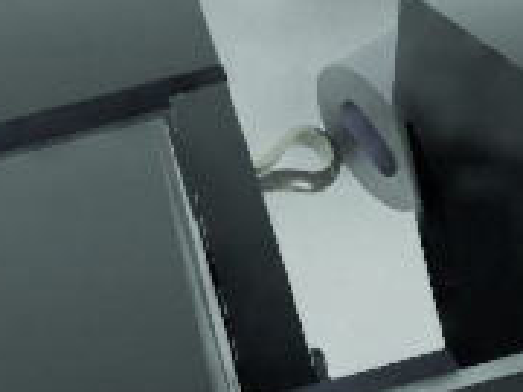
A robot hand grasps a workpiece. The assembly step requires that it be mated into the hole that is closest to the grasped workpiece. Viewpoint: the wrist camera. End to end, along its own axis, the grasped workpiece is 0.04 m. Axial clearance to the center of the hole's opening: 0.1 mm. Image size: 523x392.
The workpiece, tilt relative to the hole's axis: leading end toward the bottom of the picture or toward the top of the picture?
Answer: Down
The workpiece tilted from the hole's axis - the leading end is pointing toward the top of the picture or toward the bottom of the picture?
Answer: Down
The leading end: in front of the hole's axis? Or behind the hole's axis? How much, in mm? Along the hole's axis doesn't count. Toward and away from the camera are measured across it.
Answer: 6.6 mm behind
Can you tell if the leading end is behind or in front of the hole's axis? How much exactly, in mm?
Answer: 6.6 mm behind
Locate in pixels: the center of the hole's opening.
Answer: (368, 138)
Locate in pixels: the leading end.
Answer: (337, 147)
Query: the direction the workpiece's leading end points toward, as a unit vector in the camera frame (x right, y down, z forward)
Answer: [0.87, -0.28, 0.39]
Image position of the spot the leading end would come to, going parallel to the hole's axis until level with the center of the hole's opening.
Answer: (338, 147)
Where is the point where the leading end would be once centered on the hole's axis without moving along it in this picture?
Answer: (367, 139)
